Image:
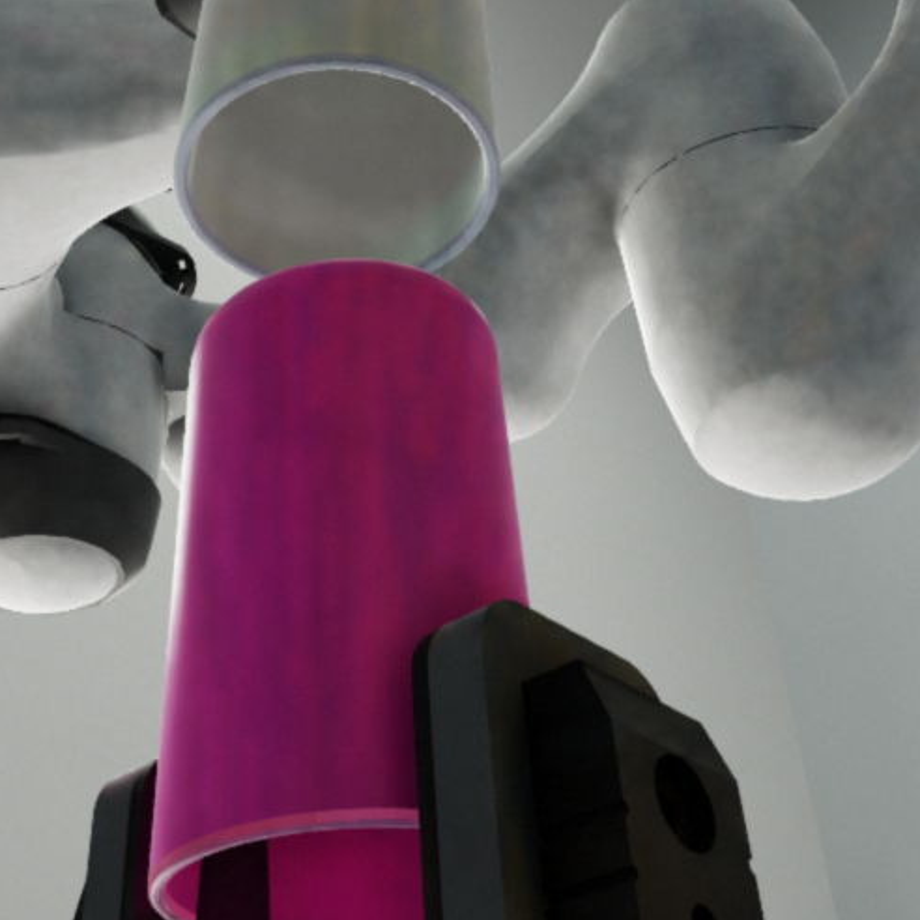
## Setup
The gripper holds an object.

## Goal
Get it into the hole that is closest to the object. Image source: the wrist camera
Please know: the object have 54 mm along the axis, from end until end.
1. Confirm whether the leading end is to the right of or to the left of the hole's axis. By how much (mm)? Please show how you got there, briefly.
Leading end at [342, 332], hole at [335, 186]
Gap along the axis ≈ 22.5 mm
Pushed straight in, it lands at [340, 175]
Its miss has a component of 4.4 px right
Scale that way ≈ 9.15 px/mm
Offset = 4.4 / 9.15 = 0.5 mm
So: right, 0.5 mm
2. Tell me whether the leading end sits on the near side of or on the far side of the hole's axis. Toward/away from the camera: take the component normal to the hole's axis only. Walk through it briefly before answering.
Leading end at [342, 332], hole at [335, 186]
Gap along the axis ≈ 22.5 mm
Pushed straight in, it lands at [340, 175]
Its miss has a component of 10.1 px to the near side
Scale that way ≈ 6.58 px/mm
Offset = 10.1 / 6.58 = 1.5 mm
So: near side
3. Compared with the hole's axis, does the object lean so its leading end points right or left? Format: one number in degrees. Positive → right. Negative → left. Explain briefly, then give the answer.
Leading end at [342, 332]
50 mm back along its center line: [380, 848]
If it were straight, that would be at [347, 828]
The difference has a component of 32.6 px right
At about 12.87 px/mm, that's 32.6 / 12.87 = 2.5 mm
Its rear end leans asin(2.5 / 50) = 3° that way, so its leading end points left
So: -3
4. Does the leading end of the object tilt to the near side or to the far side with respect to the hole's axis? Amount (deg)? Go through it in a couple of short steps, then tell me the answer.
If it were straight, the object would be seen about 49° from end-on
It's seen about 54° from end-on
Its rear end leans 54 - 49 = 5° to the far side, so its leading end points to the near side
So: near side, 5°
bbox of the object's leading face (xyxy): [204, 246, 479, 408]
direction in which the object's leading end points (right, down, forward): [-0.03, -0.77, 0.63]
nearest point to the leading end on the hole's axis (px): [337, 342]
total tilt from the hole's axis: 6°
